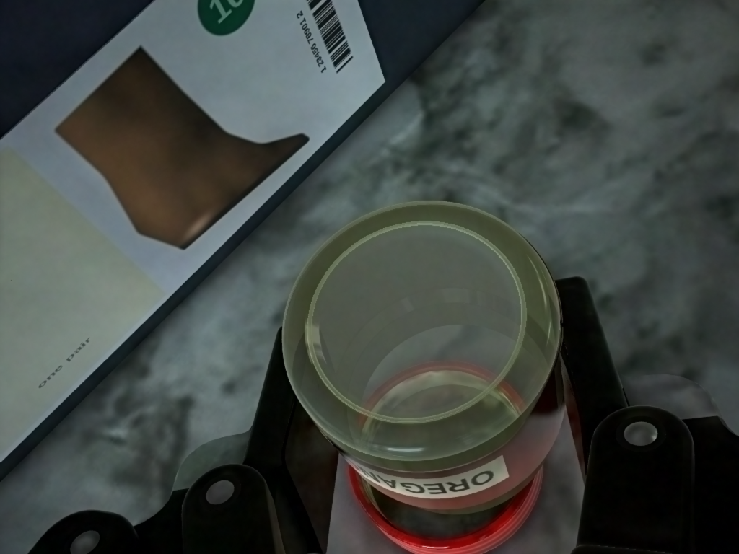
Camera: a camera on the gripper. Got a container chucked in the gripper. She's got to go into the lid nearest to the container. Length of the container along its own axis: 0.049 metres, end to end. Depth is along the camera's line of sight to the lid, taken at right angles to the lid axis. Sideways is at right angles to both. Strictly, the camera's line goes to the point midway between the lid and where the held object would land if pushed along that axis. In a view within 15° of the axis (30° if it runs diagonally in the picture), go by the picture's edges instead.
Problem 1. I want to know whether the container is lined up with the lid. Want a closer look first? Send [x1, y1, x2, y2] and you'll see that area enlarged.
[350, 174, 730, 554]
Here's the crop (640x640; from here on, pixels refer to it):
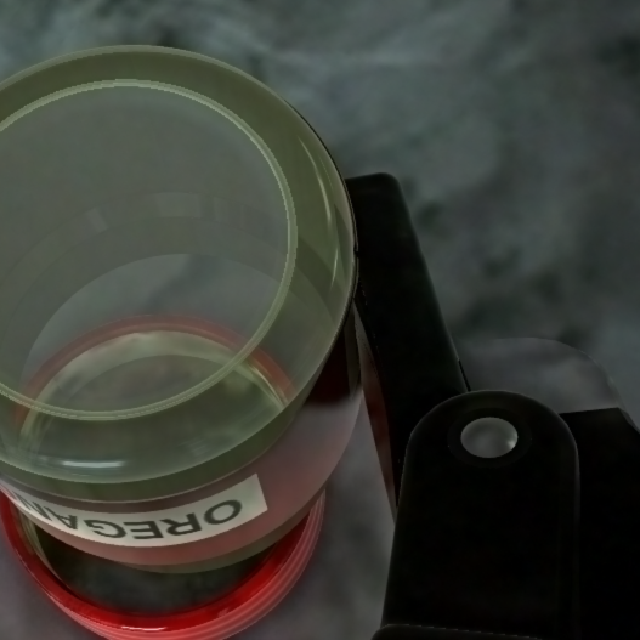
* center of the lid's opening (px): (151, 463)
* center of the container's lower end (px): (176, 405)
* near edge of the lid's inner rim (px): (225, 598)
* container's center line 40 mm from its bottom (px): (120, 275)
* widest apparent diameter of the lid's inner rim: 302 px
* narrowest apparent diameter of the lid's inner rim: 288 px
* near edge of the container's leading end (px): (260, 552)
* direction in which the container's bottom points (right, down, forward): [0.22, 0.46, 0.86]
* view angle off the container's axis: 20 deg
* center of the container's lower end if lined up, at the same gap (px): (120, 413)
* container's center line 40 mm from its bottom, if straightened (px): (109, 272)
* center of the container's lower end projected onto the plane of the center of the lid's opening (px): (202, 456)

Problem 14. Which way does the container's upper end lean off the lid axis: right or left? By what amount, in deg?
right, 1 deg

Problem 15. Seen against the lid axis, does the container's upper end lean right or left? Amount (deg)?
right, 1 deg

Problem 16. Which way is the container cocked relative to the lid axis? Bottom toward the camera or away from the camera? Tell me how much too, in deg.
away, 1 deg

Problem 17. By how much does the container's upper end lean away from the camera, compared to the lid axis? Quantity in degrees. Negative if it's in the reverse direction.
-1
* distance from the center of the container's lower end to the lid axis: 7.0 mm
